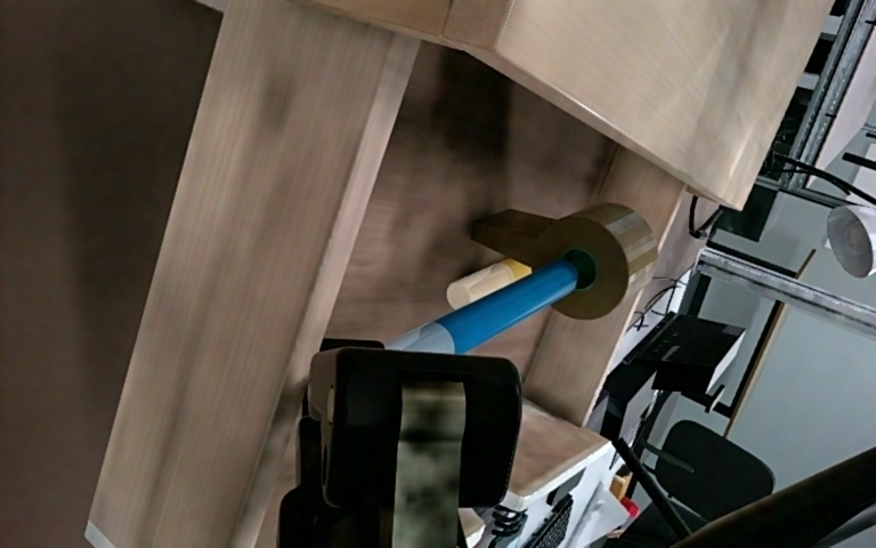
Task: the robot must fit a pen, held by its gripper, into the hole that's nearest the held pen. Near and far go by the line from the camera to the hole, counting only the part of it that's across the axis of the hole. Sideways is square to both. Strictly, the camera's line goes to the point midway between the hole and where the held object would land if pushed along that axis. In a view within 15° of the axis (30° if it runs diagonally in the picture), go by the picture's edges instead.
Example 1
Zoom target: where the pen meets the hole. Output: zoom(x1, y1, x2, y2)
zoom(490, 220, 620, 350)
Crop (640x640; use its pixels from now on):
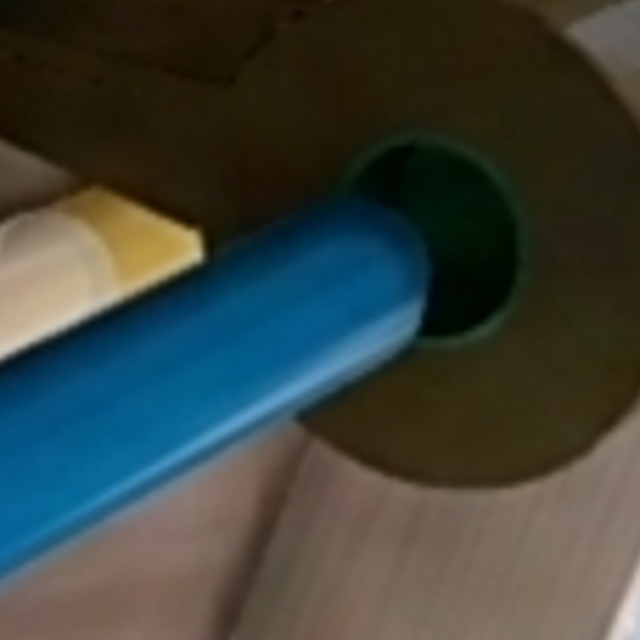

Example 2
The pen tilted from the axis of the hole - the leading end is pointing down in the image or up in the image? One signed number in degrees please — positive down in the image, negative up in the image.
1

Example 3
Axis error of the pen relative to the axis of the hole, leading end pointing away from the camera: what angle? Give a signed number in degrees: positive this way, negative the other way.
-1

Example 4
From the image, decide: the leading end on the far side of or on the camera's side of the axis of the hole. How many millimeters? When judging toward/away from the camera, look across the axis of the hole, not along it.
far side, 5 mm

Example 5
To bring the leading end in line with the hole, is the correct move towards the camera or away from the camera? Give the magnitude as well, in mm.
towards, 5 mm
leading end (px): [369, 267]
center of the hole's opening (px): [427, 240]
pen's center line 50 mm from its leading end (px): [64, 429]
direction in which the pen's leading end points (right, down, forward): [0.61, -0.25, 0.75]

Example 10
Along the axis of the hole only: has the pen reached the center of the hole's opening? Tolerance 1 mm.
no
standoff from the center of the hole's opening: 3 mm
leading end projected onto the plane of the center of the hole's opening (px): [383, 259]
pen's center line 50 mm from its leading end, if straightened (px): [77, 430]
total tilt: 1 degree
